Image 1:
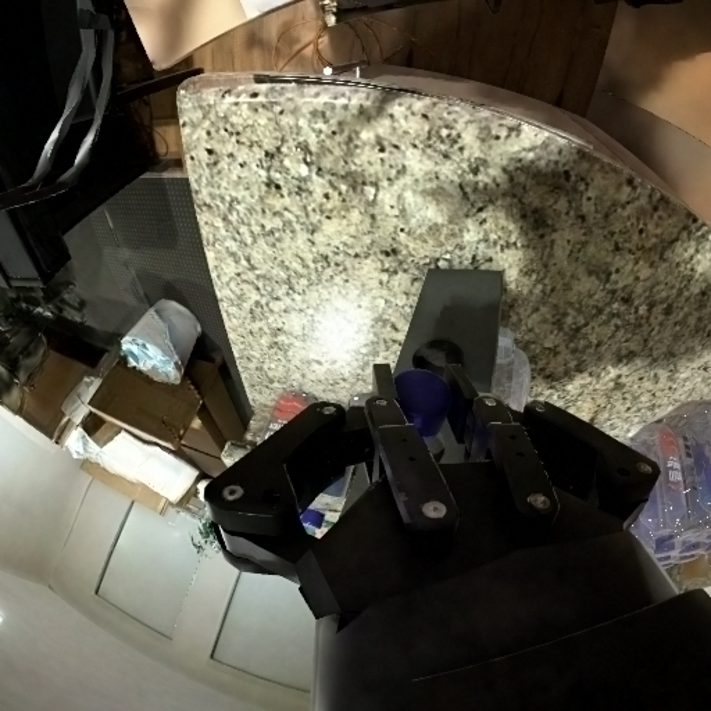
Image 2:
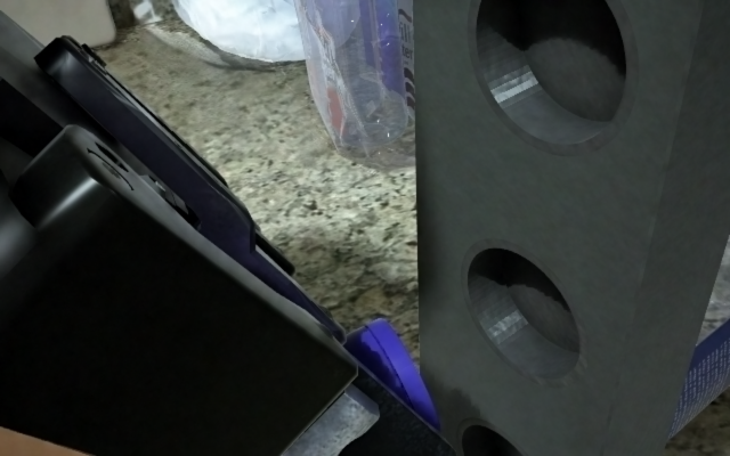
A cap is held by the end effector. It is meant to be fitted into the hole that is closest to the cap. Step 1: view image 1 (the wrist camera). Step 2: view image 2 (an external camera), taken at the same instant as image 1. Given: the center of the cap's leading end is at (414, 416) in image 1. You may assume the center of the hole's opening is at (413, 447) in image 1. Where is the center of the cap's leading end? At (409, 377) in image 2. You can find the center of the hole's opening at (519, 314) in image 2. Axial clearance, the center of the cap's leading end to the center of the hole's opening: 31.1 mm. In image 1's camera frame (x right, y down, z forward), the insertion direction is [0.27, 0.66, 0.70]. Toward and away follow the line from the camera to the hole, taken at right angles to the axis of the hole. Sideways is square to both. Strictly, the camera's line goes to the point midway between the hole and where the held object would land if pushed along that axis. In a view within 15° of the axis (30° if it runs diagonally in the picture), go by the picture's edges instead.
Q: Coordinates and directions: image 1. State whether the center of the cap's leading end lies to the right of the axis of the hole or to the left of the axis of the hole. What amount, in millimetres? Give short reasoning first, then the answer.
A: Leading end at (414, 416), hole at (413, 447)
Gap along the axis ≈ 31.1 mm
Pushed straight in, it lands at (421, 445)
Its miss has a component of 8.2 px to the right
Scale that way ≈ 1.8 px/mm
Offset = 8.2 / 1.8 = 4.6 mm
Answer: right, 4.6 mm
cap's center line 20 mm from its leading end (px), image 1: (421, 389)
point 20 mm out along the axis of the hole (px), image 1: (408, 430)
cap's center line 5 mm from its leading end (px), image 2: (389, 387)
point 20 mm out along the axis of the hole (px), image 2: (459, 356)
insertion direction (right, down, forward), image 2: [0.78, -0.42, 0.47]
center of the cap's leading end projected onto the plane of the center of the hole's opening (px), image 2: (506, 311)

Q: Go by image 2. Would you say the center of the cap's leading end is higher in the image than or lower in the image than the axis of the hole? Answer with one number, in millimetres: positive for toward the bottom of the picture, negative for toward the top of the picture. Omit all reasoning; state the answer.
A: -2.3

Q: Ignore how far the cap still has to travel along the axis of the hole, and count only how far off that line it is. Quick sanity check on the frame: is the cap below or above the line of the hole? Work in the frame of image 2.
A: Above

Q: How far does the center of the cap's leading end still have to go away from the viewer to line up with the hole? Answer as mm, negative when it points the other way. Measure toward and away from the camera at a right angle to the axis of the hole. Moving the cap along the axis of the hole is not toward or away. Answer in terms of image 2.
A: -3.9

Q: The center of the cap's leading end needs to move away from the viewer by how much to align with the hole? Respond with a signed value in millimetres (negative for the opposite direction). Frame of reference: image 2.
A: -3.9
